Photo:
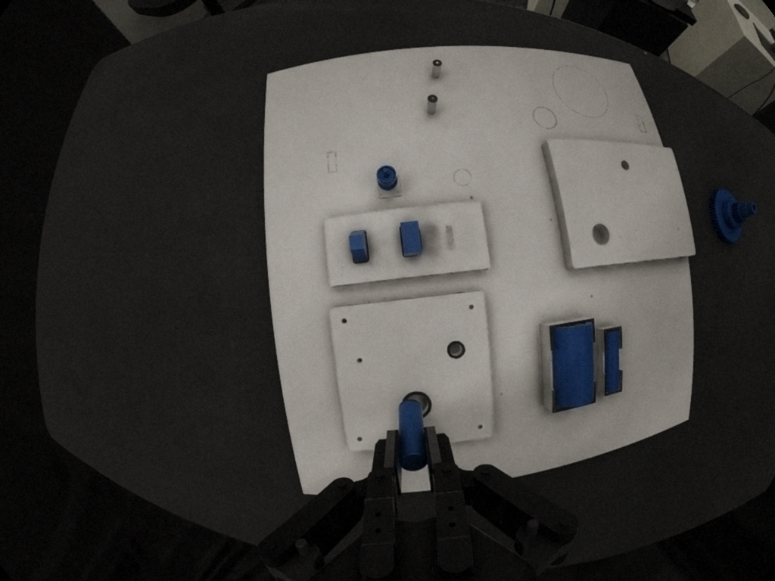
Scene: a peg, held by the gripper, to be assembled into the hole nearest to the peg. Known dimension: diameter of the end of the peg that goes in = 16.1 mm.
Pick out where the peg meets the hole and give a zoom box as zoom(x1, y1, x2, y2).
zoom(340, 370, 460, 490)
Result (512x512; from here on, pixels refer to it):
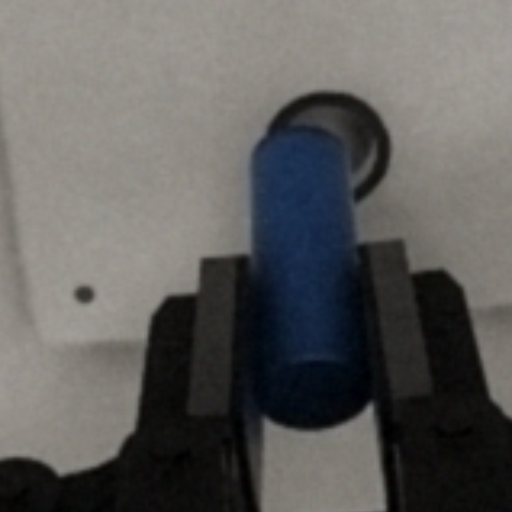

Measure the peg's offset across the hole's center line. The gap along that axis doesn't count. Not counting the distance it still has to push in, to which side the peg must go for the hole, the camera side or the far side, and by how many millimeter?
To the far side, 2.9 mm.

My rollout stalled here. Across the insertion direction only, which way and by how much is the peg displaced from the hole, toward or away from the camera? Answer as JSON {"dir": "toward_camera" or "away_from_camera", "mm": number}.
{"dir": "toward_camera", "mm": 2.9}

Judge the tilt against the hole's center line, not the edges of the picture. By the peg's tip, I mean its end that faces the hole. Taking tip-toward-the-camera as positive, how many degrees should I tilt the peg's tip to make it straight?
-21 degrees

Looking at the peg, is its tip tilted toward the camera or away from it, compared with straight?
toward

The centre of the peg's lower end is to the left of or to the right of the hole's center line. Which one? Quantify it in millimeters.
Left, 4.7 mm

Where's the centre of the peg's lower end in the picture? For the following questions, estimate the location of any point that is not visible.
(298, 161)

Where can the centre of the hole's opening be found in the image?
(327, 152)

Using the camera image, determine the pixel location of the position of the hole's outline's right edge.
(376, 149)

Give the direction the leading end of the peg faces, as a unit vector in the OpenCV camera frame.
[0.01, -0.33, 0.94]

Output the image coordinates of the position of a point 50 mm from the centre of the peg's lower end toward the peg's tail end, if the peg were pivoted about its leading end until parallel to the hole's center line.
(300, 286)

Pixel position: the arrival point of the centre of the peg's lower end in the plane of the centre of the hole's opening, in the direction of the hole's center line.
(298, 137)
